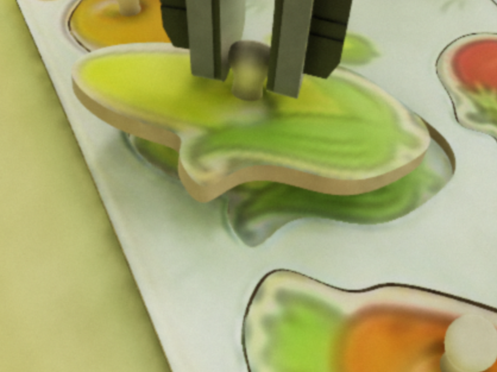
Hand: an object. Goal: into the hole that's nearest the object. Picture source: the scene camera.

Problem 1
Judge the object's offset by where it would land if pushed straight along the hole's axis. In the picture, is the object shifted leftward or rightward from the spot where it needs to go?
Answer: It's shifted leftward.
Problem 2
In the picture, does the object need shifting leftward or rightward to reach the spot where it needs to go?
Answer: It needs shifting rightward.
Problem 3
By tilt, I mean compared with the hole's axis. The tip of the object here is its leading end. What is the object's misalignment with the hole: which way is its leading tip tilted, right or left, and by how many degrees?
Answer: Left, 8 degrees
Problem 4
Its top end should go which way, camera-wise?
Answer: Toward the camera.
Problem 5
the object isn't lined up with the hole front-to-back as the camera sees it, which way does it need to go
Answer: back, away from the camera
